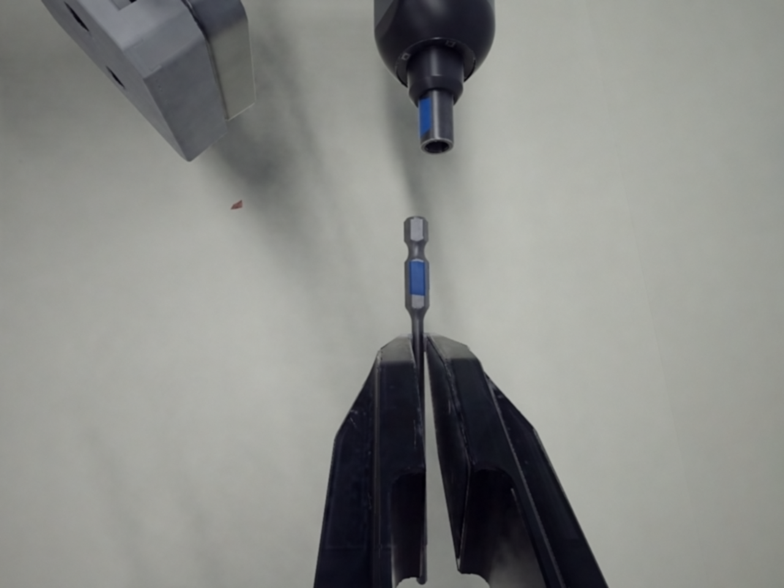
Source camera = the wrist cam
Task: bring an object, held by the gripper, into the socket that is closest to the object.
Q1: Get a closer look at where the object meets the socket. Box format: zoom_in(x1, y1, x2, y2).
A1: zoom_in(290, 130, 510, 350)
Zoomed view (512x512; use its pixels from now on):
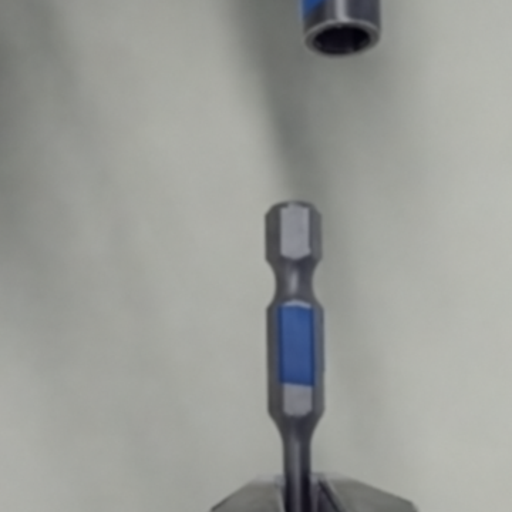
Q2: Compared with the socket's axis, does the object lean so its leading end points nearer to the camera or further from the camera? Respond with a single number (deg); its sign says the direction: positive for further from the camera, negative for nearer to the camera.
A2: -2
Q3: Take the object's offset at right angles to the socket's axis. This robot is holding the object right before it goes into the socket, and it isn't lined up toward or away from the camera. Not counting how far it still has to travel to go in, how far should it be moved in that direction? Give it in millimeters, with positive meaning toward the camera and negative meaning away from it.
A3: -1.7 mm
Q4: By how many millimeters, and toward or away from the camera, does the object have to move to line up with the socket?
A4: 1.7 mm away from the camera.
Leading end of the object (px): (292, 205)
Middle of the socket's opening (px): (341, 40)
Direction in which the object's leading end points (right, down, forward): [-0.01, -1.00, 0.06]
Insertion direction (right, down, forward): [-0.01, -1.00, 0.08]
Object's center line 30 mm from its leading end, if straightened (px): (296, 449)
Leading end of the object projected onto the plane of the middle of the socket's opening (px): (290, 37)
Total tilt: 2 degrees
